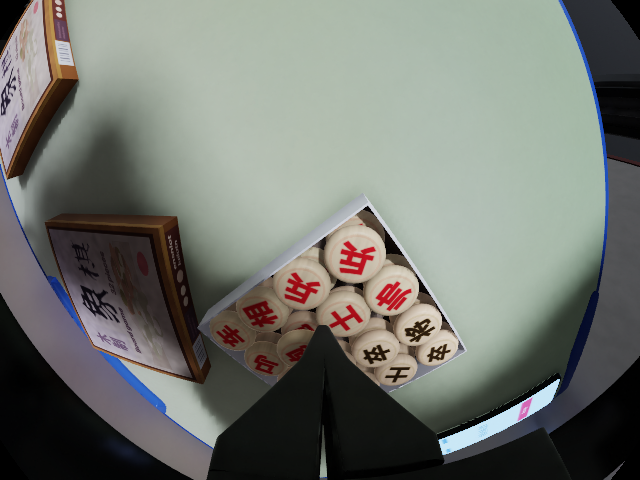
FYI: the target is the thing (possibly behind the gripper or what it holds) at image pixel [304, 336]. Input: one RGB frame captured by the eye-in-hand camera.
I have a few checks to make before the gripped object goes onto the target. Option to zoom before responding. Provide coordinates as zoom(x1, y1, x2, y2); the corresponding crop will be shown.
zoom(260, 280, 360, 380)
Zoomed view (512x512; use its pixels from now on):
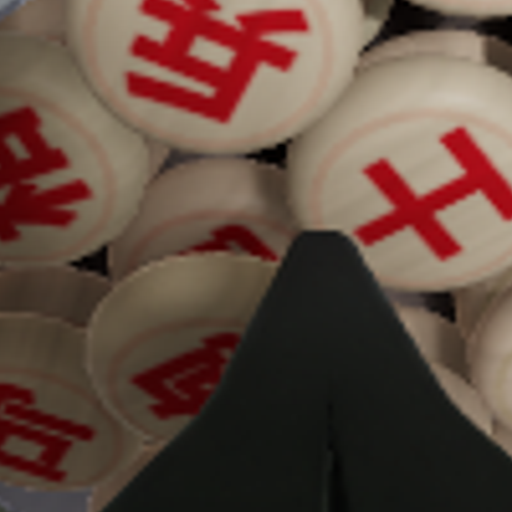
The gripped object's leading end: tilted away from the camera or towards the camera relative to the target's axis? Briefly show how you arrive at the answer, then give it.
If it were straight, the gripped object would be seen about 46° from end-on
It's seen about 50° from end-on
Its tail end leans 50 - 46 = 4° away from the camera, so its leading end points towards the camera
Answer: Towards
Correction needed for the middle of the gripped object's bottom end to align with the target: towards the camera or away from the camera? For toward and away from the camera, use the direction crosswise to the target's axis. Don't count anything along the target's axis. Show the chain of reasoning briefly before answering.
Leading end at (226, 329), target at (227, 287)
Gap along the axis ≈ 10.2 mm
Pushed straight on, it lands at (234, 261)
Its miss has a component of 26.4 px towards the camera
Scale that way ≈ 6.71 px/mm
Offset = 26.4 / 6.71 = 3.9 mm
Answer: Away
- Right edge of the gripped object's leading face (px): (353, 340)
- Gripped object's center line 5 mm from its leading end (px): (223, 368)
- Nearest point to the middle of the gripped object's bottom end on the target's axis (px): (219, 355)
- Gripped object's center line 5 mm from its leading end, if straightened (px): (221, 365)
